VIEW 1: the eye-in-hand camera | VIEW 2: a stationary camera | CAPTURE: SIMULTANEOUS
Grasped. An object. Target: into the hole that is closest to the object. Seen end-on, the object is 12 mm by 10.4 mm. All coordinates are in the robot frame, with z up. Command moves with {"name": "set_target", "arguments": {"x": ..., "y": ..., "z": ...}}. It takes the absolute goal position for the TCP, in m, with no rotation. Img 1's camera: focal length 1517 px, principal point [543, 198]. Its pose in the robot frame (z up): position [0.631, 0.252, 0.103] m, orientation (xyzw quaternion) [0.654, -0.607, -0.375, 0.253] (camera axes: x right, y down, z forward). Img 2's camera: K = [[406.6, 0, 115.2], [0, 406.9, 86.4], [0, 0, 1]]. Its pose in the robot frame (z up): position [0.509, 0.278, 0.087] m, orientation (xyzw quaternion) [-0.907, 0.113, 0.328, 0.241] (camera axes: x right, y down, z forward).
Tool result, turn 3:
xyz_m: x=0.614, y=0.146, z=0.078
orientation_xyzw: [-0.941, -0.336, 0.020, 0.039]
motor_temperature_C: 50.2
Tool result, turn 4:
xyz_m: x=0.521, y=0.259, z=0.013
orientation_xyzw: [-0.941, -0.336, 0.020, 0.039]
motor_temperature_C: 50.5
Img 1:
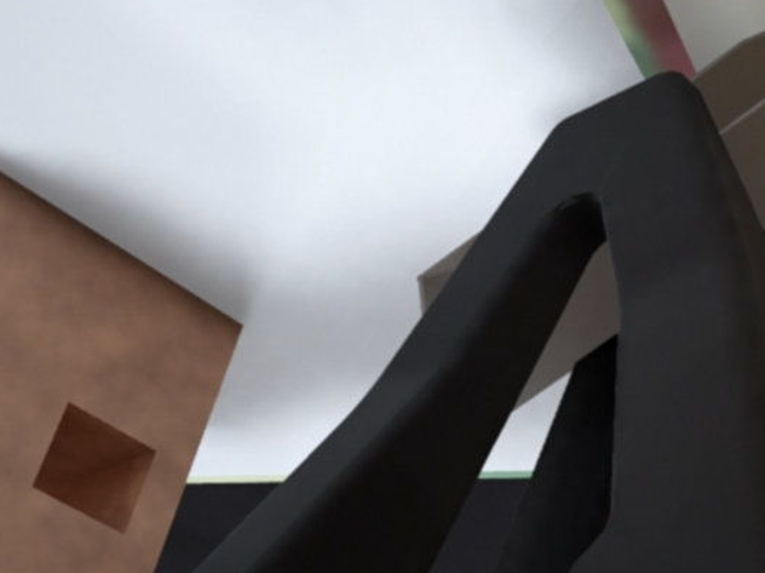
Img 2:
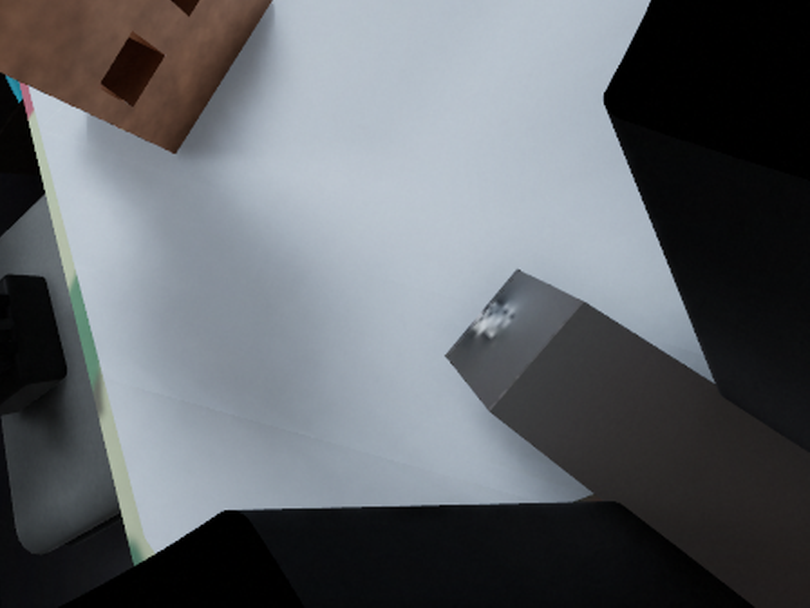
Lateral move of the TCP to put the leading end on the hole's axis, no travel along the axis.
{"name": "set_target", "arguments": {"x": 0.523, "y": 0.261, "z": 0.014}}
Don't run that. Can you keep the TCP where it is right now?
{"name": "set_target", "arguments": {"x": 0.521, "y": 0.259, "z": 0.013}}
